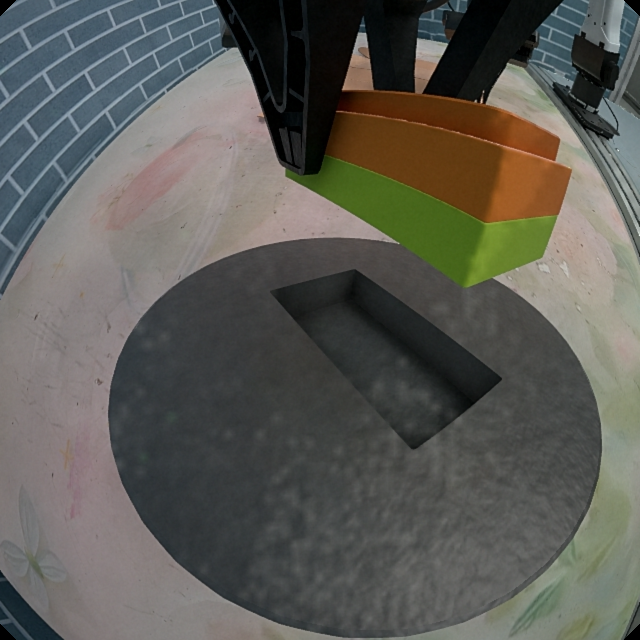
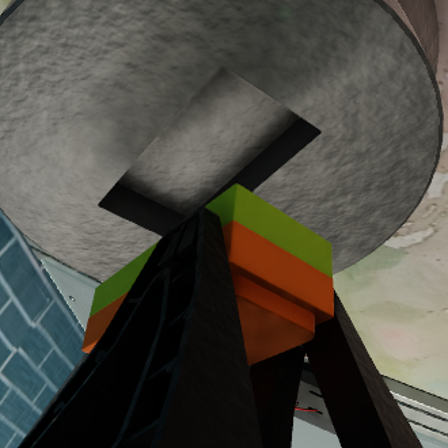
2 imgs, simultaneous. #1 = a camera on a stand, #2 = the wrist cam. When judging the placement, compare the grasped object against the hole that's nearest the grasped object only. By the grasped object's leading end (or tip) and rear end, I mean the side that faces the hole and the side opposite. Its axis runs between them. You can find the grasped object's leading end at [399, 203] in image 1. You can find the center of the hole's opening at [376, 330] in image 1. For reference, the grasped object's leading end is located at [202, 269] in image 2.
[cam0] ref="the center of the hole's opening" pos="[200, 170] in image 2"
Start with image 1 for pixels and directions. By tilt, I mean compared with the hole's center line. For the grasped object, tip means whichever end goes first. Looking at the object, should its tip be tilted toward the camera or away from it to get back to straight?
toward

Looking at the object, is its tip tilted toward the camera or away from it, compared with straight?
away

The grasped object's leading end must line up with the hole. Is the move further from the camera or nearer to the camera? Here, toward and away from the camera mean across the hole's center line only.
Nearer

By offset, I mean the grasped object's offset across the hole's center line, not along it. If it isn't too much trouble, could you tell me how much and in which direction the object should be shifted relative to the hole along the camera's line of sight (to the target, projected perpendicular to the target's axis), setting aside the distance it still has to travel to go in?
1.8 mm toward the camera

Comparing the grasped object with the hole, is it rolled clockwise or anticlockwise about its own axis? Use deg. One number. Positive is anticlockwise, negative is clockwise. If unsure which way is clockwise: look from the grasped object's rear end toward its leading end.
-2

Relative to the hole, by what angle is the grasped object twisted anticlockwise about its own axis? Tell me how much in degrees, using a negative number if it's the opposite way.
-2

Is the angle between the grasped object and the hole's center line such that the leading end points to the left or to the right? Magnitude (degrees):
Left, 1°

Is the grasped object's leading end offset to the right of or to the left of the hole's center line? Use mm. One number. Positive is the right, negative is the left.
0.4

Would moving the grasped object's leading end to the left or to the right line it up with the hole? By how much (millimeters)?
Left, 0.4 mm

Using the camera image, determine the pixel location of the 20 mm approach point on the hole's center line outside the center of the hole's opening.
[387, 267]

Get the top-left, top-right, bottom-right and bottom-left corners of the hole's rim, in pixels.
[268, 291], [355, 268], [503, 378], [413, 451]

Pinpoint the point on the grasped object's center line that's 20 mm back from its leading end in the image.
[410, 119]

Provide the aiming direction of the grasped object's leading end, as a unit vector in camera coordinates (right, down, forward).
[-0.04, 0.76, 0.65]

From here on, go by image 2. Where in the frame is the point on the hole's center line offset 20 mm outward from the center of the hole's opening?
[197, 221]

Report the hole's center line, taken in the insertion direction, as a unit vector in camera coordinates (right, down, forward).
[0.00, -0.75, 0.66]

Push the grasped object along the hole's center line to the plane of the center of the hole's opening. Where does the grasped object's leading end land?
[206, 171]

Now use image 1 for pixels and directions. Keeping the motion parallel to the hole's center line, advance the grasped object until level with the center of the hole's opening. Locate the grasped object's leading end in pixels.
[378, 327]

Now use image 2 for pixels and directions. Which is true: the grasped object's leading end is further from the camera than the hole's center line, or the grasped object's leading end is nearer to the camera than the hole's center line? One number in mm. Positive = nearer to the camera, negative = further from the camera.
-0.1
